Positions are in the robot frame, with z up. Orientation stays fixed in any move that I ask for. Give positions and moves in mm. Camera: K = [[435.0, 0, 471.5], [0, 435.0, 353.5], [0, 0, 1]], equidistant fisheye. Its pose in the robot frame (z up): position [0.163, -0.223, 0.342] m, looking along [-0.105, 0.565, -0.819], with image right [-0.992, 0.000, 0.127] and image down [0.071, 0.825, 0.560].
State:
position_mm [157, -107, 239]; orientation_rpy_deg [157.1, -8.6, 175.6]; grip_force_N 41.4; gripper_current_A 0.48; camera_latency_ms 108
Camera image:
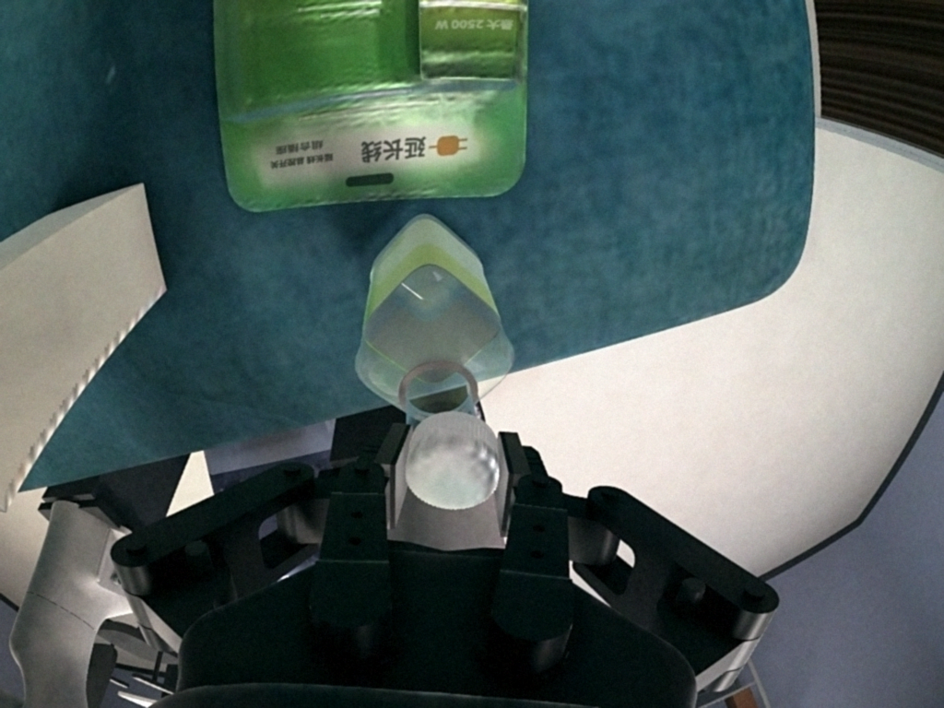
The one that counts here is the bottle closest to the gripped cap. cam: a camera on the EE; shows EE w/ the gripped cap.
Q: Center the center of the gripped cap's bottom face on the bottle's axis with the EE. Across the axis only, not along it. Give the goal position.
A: [161, -113, 239]
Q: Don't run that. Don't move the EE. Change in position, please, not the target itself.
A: [0, 0, 0]
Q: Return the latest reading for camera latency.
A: 108 ms
